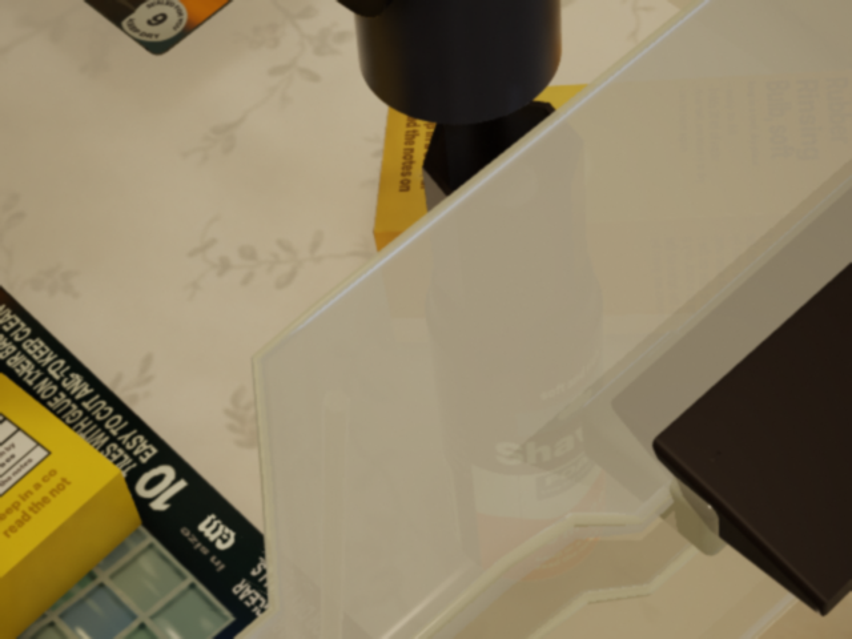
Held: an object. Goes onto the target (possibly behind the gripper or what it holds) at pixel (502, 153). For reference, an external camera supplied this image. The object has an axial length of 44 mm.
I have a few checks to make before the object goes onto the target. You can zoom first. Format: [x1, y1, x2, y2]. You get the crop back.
[280, 0, 630, 350]
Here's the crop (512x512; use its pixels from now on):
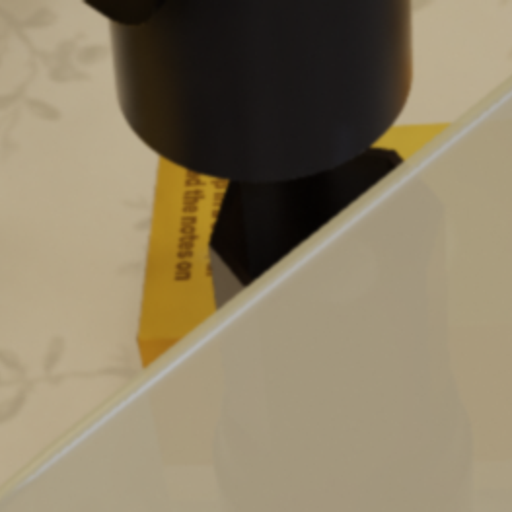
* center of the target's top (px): [325, 223]
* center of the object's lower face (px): [263, 74]
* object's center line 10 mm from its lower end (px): [259, 11]
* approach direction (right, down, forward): [0.07, 0.61, 0.79]
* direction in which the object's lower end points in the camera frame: [0.06, 0.62, 0.79]
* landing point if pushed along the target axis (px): [275, 208]
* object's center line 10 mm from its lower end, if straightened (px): [258, 11]
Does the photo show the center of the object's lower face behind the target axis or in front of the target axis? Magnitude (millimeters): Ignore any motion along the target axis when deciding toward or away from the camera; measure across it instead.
behind, 3.2 mm
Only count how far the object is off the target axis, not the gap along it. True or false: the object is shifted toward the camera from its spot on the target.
False
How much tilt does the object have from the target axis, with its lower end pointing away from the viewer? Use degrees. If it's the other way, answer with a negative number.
-0.5
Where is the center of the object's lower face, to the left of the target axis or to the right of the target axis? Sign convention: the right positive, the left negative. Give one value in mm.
-6.0
